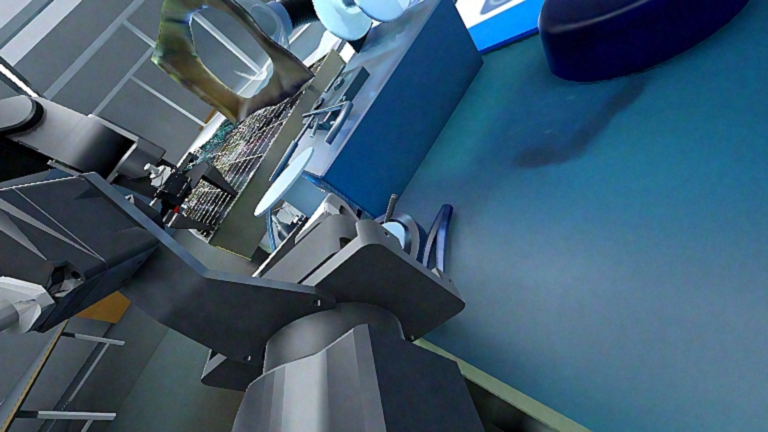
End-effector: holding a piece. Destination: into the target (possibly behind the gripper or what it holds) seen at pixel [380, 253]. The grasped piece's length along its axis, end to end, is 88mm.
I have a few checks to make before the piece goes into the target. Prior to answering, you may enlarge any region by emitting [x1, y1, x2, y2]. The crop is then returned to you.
[240, 130, 470, 360]
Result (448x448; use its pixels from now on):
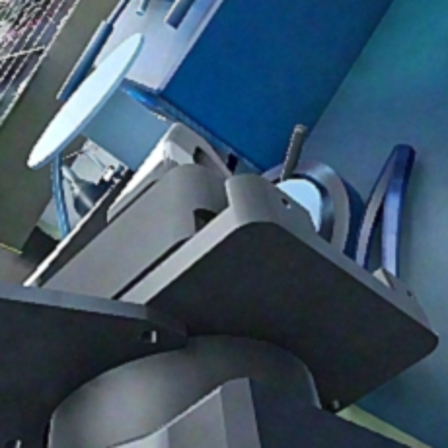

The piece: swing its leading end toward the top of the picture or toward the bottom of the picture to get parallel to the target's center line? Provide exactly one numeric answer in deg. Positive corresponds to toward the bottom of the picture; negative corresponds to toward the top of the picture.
-5

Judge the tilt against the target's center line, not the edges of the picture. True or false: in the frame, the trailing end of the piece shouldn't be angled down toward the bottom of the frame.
False

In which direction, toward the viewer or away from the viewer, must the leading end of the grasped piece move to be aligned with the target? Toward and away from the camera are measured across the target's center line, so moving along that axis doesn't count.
Away

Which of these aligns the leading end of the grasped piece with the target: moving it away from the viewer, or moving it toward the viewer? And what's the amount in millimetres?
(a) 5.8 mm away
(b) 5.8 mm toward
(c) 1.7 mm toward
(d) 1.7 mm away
a

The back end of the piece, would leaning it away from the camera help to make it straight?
No

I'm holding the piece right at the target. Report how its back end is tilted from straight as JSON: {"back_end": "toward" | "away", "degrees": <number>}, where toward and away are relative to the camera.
{"back_end": "away", "degrees": 9}

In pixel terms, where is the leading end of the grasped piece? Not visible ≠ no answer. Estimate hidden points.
[268, 237]

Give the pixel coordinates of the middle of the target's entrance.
[272, 240]

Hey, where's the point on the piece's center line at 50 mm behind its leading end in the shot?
[174, 165]

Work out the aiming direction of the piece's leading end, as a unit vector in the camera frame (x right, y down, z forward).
[0.67, 0.58, 0.46]

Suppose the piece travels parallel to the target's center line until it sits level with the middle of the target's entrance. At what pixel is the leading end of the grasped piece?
[280, 245]

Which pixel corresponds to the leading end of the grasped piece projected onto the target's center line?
[260, 232]
